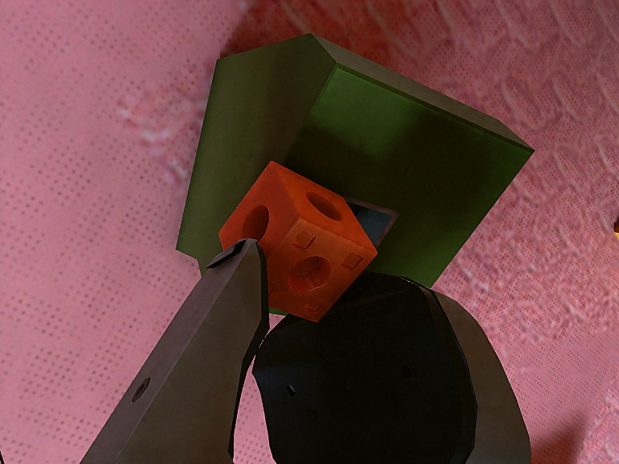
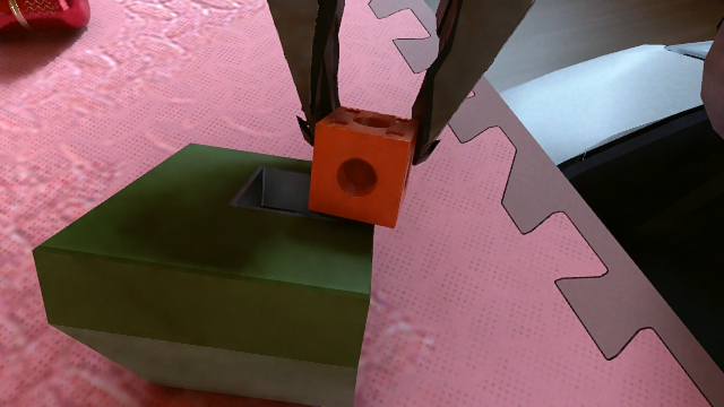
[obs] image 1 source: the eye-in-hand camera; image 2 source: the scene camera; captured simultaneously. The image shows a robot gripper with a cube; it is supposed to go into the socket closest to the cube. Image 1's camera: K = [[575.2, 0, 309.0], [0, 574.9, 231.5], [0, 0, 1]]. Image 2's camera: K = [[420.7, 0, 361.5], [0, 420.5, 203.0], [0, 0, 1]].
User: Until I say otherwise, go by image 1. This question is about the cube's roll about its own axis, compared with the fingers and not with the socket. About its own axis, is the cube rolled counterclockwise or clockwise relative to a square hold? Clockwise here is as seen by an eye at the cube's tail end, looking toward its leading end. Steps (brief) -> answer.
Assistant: Across its leading end, its midline runs from [255, 248] to [308, 178]
Square in the fingers, that would run from [261, 250] to [302, 176]
So it's rolled about 10° clockwise
=> Clockwise

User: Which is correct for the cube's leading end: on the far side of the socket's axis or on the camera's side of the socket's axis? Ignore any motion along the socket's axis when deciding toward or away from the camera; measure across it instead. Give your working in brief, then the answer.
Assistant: Image 1: leading end at [281, 214], socket at [326, 244]
Image 2: leading end at [360, 202], socket at [297, 190]
Let g be the gap along the axis, d the offset away from image 1's camera, and s the offset to the right in image 1
s ≈ -6.2 mm
In image 1 it looks -10.1 mm out along the axis: 0.69 g + 0.72 d + 0.02 s = -10.1
In image 2 it looks 14.9 mm across the axis (right is positive): -0.64 d - 0.77 s = 14.9
Solving: g = 2.1 mm, d = -15.8 mm
=> Camera's side

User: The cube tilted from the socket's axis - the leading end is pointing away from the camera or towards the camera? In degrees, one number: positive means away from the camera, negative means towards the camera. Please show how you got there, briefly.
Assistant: Leading end at [281, 214]
10 mm back along its center line: [294, 243]
If it were straight, that would be at [294, 243]
The difference has a component of 0.1 px towards the camera
At about 3.72 px/mm, that's 0.1 / 3.72 = 0.0 mm
Its tail end leans asin(0.0 / 10) = 0° that way
=> 0

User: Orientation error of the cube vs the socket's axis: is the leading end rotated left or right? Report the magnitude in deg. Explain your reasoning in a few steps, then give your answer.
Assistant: Leading end at [281, 214]
10 mm back along its center line: [294, 243]
If it were straight, that would be at [294, 243]
The difference has a component of 0.5 px right
At about 5.04 px/mm, that's 0.5 / 5.04 = 0.1 mm
Its tail end leans asin(0.1 / 10) = 1° that way, so its leading end points left
=> Left, 1 degree

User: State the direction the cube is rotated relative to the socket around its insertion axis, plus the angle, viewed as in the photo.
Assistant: clockwise, 9°

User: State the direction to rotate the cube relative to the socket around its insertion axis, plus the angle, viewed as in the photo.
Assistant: counterclockwise, 9°

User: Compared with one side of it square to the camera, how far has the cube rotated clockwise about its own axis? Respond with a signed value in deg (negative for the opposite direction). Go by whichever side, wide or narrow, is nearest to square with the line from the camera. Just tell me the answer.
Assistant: -34

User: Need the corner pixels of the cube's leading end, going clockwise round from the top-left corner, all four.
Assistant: [270, 159], [343, 196], [290, 261], [217, 233]

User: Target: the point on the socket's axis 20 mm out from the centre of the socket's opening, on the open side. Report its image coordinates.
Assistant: [357, 304]

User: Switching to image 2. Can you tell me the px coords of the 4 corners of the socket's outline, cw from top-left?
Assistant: [263, 167], [348, 180], [340, 219], [235, 203]

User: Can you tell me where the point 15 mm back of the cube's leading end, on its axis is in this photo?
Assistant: [369, 142]

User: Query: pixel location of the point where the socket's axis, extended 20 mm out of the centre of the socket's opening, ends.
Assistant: [304, 113]

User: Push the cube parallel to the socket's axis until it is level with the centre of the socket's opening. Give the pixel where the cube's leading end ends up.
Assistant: [358, 210]

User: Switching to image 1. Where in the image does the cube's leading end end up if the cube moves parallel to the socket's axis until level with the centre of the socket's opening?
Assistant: [278, 208]

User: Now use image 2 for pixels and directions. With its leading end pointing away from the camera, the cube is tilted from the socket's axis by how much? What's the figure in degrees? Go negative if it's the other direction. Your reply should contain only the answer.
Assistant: 0
